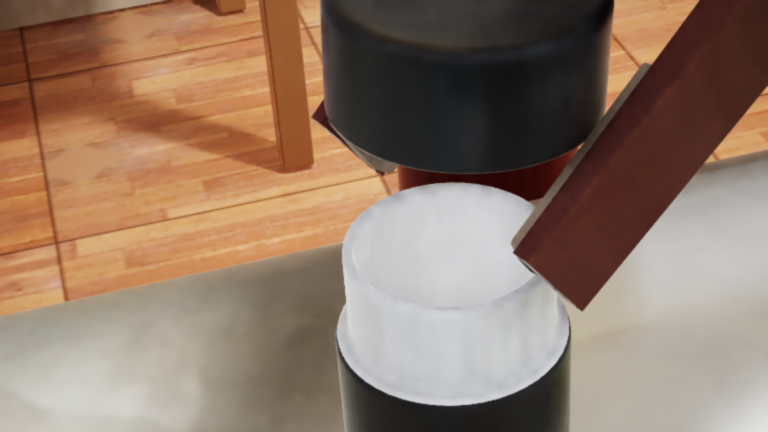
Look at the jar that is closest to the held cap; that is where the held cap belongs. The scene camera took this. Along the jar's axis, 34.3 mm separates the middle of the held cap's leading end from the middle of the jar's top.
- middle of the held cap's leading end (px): [464, 99]
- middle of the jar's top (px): [449, 242]
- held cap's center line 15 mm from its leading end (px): [465, 24]
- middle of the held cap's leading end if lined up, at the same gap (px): [442, 91]
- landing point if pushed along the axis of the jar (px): [469, 251]
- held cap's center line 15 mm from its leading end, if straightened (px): [461, 26]

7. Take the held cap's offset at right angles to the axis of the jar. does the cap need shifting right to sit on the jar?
no

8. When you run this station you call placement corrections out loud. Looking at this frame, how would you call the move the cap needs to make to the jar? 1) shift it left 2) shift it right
1

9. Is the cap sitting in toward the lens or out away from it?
in

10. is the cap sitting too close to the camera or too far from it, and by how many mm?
too close to the camera, 3.1 mm

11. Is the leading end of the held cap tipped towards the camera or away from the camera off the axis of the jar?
towards

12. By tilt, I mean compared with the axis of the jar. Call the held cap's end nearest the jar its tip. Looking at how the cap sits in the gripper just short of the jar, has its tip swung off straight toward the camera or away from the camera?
Its tip has swung 2° toward the camera.

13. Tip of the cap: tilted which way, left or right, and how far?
3° to the left

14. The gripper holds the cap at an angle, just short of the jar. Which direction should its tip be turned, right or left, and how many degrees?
Right, 3 degrees
